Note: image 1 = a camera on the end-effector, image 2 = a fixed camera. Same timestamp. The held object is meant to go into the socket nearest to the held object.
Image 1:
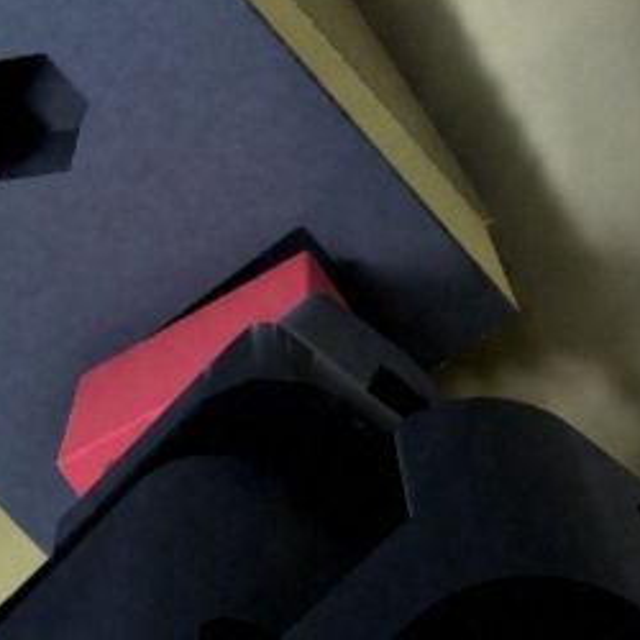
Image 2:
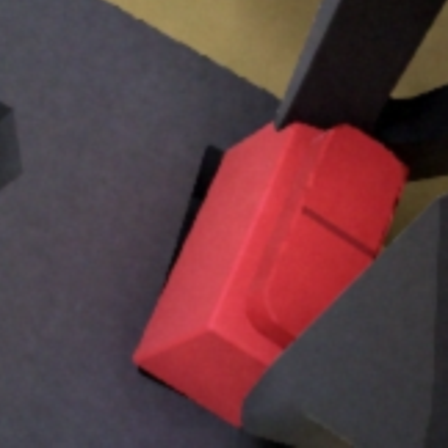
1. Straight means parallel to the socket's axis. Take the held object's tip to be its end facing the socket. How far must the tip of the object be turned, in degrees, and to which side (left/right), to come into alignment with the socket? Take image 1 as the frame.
3 degrees, left
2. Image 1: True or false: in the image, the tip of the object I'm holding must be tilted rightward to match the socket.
False
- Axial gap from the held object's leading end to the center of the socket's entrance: 2.0 mm
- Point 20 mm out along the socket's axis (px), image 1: (238, 448)
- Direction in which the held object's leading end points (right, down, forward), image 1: [0.15, -0.26, 0.95]
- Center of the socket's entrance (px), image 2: (229, 281)
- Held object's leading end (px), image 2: (233, 283)
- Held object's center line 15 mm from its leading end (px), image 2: (296, 252)
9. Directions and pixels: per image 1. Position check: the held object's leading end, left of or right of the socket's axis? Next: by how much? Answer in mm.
Left, 1.1 mm
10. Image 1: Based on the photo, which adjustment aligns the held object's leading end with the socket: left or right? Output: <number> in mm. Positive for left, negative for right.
-1.1
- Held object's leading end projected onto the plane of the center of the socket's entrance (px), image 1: (227, 358)
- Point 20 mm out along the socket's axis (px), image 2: (320, 238)
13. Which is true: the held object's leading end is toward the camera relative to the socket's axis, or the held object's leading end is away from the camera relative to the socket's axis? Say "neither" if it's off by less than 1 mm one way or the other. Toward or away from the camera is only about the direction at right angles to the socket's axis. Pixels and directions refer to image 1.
neither
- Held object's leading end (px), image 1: (227, 367)
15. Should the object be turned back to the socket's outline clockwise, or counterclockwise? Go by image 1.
counterclockwise
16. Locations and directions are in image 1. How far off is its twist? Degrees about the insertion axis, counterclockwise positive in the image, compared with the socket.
-6
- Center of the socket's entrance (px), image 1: (236, 355)
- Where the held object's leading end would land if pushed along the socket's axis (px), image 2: (224, 287)
